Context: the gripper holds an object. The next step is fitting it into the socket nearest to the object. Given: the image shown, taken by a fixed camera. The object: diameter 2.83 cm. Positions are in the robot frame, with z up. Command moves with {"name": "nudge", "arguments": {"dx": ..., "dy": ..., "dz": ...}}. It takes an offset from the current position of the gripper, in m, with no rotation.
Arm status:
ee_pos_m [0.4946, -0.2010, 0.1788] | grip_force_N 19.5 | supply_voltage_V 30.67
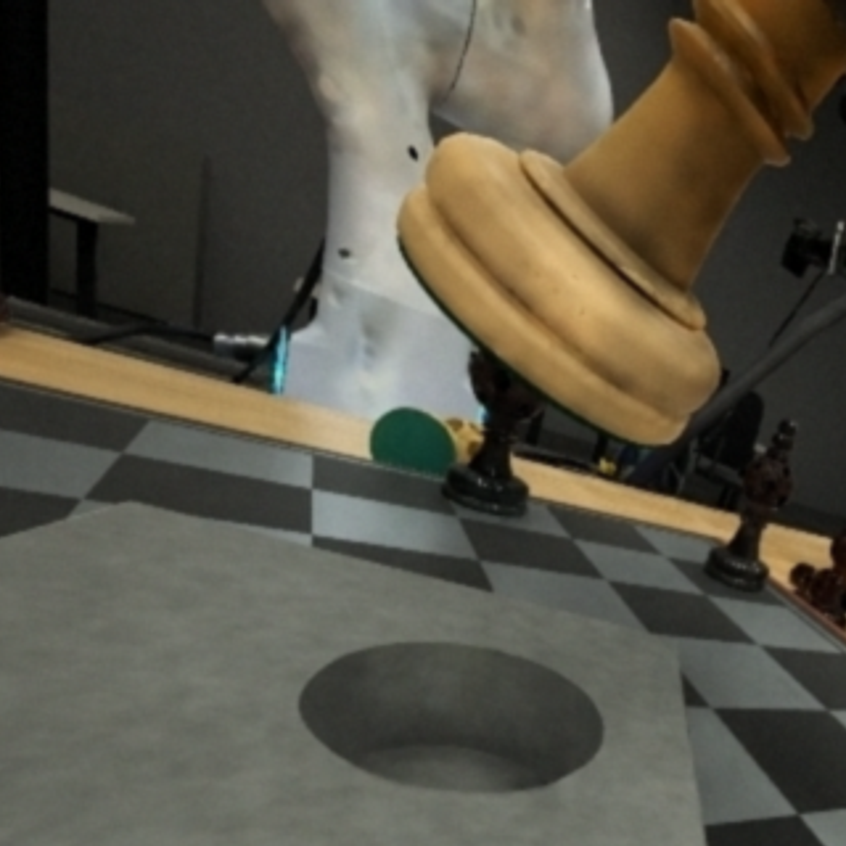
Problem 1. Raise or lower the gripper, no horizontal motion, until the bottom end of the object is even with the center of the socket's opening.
{"name": "nudge", "arguments": {"dx": 0.0000, "dy": 0.0000, "dz": -0.0407}}
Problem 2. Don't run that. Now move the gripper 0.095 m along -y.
{"name": "nudge", "arguments": {"dx": 0.0000, "dy": -0.0950, "dz": 0.0000}}
